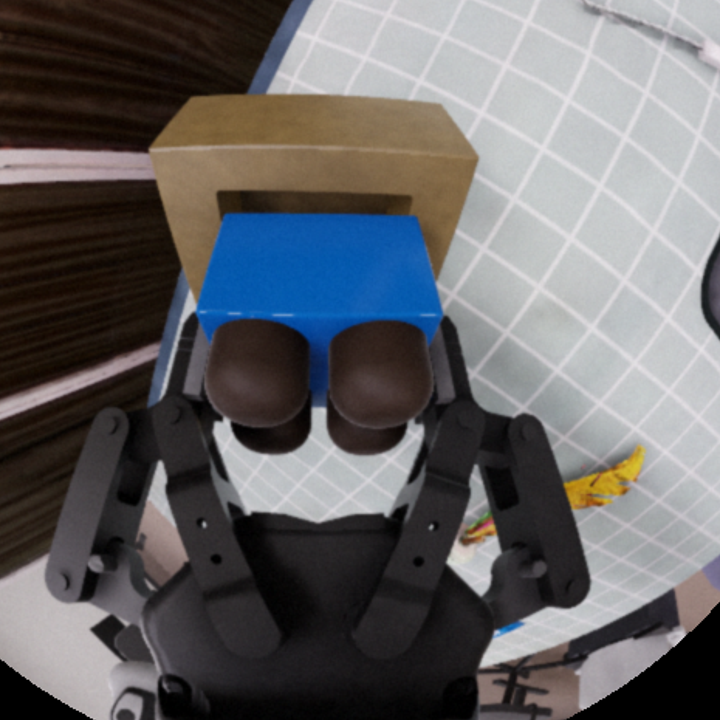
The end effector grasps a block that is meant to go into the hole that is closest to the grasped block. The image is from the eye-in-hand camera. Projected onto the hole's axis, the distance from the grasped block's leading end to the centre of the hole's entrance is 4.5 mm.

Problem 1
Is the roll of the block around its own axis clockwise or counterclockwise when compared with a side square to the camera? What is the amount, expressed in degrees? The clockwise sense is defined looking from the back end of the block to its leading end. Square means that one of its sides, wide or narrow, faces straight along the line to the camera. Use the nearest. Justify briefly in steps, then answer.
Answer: Across its leading end, its midline runs from (237, 277) to (402, 279)
Square to the camera, that would run from (237, 277) to (402, 279)
So it's rolled about 0°
=> 0°
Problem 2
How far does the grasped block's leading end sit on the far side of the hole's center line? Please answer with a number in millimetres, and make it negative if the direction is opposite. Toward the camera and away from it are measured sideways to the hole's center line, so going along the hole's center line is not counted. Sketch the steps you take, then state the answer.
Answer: Leading end at (320, 279), hole at (312, 262)
Gap along the axis ≈ 4.5 mm
Pushed straight in, it lands at (320, 270)
Its miss has a component of 7.6 px farther from the camera
Scale that way ≈ 1.86 px/mm
Offset = 7.6 / 1.86 = 4.1 mm
=> 4.1
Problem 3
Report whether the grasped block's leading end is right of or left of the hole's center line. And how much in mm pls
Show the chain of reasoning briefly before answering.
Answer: Leading end at (320, 279), hole at (312, 262)
Gap along the axis ≈ 4.5 mm
Pushed straight in, it lands at (320, 270)
Its miss has a component of 7.5 px right
Scale that way ≈ 2.69 px/mm
Offset = 7.5 / 2.69 = 2.8 mm
=> right, 2.8 mm
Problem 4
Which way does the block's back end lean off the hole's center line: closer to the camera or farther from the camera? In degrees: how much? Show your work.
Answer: Leading end at (320, 279)
50 mm back along its center line: (319, 409)
If it were straight, that would be at (320, 408)
The difference has a component of 0.5 px farther from the camera
At about 1.22 px/mm, that's 0.5 / 1.22 = 0.4 mm
Its back end leans asin(0.4 / 50) = 0° that way
=> 0°
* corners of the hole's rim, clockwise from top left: (215, 190), (413, 195), (384, 313), (240, 310)
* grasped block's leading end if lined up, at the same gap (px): (312, 271)
